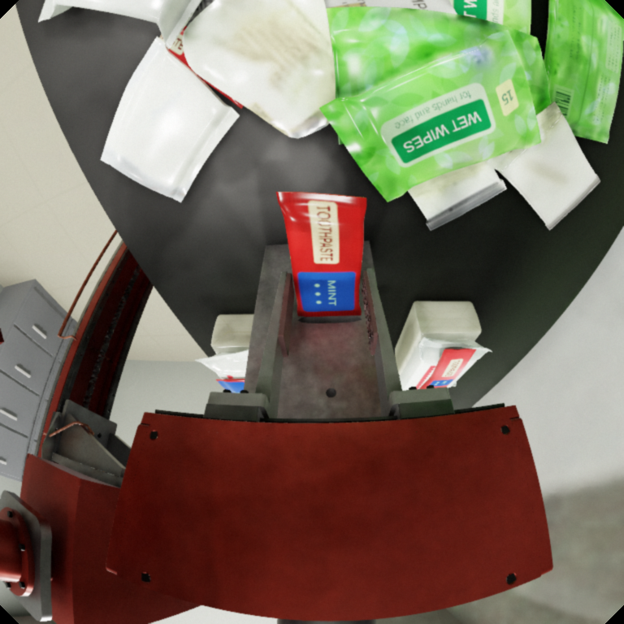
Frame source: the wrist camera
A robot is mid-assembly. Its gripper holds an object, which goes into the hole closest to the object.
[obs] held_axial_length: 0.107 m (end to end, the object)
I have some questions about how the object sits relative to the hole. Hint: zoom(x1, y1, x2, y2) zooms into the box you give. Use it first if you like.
zoom(190, 120, 420, 350)
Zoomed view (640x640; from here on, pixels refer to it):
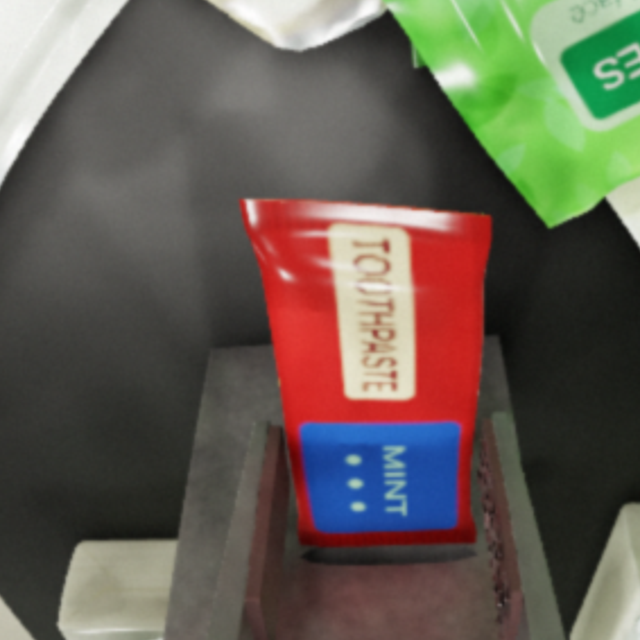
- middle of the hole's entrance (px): [388, 555]
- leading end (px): [387, 544]
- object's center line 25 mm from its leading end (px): [383, 485]
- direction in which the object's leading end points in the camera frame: [0.09, 0.59, 0.80]
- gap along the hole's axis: 0.002 m
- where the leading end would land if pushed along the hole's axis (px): [388, 547]
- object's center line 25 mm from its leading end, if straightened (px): [384, 486]
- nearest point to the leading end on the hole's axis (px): [388, 551]

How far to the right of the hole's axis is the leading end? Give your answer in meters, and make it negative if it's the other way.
0.000

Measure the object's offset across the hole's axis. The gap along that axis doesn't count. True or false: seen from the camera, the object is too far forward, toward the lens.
False
